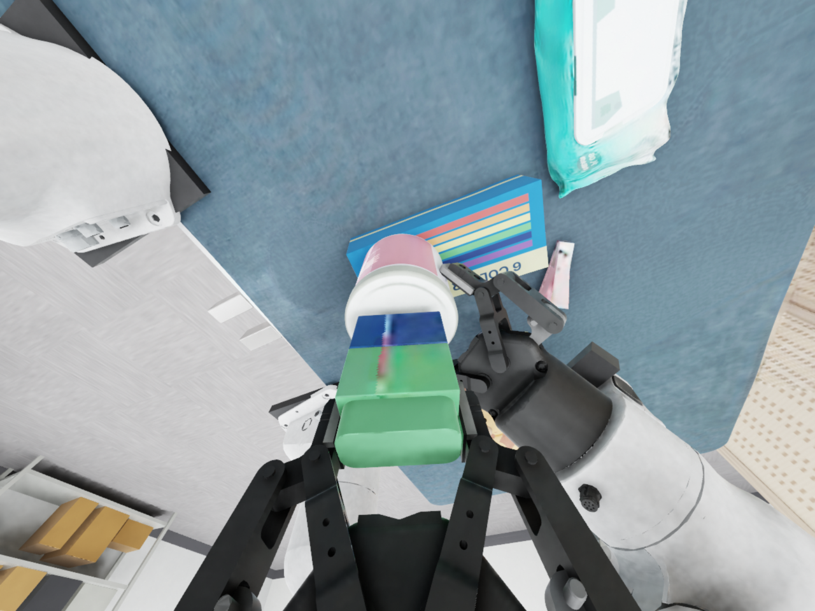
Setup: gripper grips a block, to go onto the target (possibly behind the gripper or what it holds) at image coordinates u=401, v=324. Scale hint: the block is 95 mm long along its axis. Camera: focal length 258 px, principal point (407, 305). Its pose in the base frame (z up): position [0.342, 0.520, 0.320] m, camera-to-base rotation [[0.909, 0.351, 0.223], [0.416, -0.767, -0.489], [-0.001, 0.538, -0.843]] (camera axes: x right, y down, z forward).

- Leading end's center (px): (401, 345)
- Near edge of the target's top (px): (403, 273)
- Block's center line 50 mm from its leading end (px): (401, 395)
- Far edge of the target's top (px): (400, 365)
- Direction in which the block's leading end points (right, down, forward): [-0.02, -0.49, 0.87]
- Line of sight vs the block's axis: 38.0 degrees
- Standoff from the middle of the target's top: 0.0155 m
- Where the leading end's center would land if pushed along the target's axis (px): (402, 333)
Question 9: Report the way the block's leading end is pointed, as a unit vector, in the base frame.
[0.01, -0.06, -1.00]
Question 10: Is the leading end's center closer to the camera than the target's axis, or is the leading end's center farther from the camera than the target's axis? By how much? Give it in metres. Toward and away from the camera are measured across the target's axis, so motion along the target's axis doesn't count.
Farther, 0.0091 m
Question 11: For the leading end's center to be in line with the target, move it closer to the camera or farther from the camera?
Closer
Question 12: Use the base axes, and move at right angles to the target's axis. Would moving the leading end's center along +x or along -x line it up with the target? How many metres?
-x, 0.0041 m
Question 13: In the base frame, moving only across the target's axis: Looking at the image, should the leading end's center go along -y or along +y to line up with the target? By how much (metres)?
+y, 0.0081 m
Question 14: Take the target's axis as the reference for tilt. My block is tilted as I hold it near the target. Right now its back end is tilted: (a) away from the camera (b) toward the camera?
b
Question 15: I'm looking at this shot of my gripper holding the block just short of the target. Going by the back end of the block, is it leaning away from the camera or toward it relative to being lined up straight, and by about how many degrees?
Toward the camera, 3.4°
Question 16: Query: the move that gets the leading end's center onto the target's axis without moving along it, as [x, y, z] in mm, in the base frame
[-4.1, 8.1, 0.0]
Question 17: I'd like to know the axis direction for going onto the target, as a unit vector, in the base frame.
[0.00, 0.00, -1.00]
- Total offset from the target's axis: 0.0091 m
